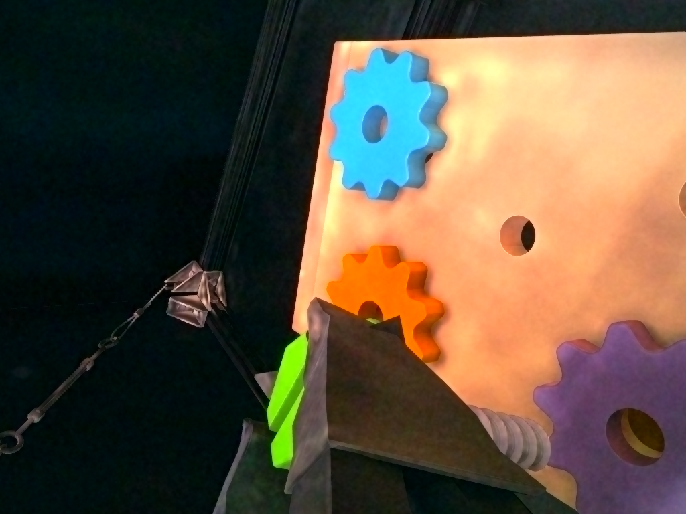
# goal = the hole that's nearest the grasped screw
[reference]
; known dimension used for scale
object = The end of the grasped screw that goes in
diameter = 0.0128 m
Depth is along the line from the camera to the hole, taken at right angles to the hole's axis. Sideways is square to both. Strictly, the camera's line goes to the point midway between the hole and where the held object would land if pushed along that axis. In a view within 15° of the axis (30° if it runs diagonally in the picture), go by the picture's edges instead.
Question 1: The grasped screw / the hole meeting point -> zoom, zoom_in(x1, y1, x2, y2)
zoom_in(416, 244, 686, 514)
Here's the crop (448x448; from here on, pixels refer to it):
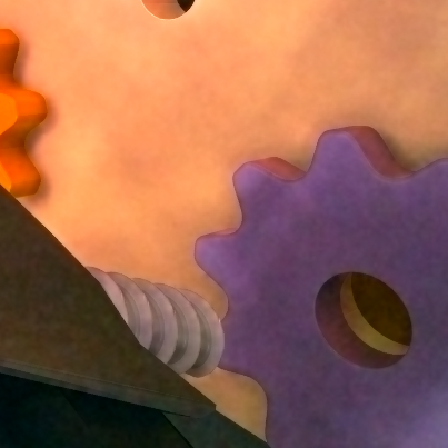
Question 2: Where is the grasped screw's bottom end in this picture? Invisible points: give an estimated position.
x=198, y=335
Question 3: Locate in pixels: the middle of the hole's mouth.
x=361, y=320
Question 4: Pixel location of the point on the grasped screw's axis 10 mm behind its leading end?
x=141, y=322
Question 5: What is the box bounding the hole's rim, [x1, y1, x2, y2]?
[315, 272, 410, 368]
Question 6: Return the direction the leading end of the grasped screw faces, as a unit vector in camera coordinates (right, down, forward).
[0.88, 0.29, 0.38]
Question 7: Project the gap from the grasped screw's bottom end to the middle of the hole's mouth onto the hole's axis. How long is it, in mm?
24.1 mm
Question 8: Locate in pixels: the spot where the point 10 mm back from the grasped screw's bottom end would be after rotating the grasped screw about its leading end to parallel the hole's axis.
x=155, y=352
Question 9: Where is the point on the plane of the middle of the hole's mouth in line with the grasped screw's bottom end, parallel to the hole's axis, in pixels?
x=285, y=299
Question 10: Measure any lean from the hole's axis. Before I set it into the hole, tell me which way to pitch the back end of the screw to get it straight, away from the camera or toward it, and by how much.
Toward the camera by 4°
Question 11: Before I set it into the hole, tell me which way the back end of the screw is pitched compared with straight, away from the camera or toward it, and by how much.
Away from the camera by 4°
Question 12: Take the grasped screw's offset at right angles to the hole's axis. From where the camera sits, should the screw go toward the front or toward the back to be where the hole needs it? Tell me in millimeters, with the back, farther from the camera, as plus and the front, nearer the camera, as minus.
-8.9 mm
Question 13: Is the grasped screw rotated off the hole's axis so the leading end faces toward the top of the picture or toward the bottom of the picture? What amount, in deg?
24 deg down
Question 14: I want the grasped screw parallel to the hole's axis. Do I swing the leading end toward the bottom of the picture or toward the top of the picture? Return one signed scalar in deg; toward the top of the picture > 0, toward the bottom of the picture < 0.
24
